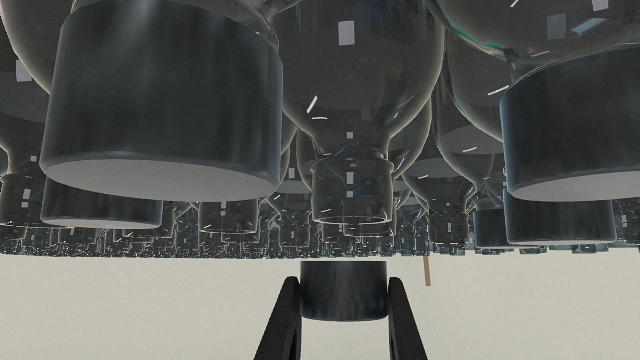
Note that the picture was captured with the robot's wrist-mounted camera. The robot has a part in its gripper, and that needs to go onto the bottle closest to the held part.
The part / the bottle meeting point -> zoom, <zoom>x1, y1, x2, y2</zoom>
<zoom>230, 180, 410, 360</zoom>
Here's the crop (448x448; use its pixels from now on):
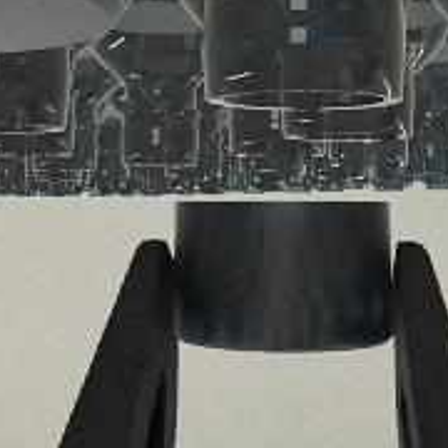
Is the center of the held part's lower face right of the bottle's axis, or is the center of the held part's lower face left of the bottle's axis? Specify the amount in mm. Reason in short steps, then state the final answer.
Leading end at x=281, y=201, bottle at x=303, y=100
Gap along the axis ≈ 12.3 mm
Pushed straight on, it lands at x=281, y=108
Its miss has a component of 22.2 px left
Scale that way ≈ 7.75 px/mm
Offset = 22.2 / 7.75 = 2.9 mm
Answer: 2.9 mm left
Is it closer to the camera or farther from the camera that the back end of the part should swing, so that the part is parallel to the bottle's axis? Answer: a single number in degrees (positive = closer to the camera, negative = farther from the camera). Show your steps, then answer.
If it were straight, the part would be seen about 90° from end-on
It's seen about 90° from end-on
Its back end leans 90 - 90 = 0°
Answer: 0
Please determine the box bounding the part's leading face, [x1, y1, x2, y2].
[175, 200, 388, 202]
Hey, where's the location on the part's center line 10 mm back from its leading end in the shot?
x=282, y=280
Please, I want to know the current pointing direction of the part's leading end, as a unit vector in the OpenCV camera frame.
[0.00, -0.98, 0.21]
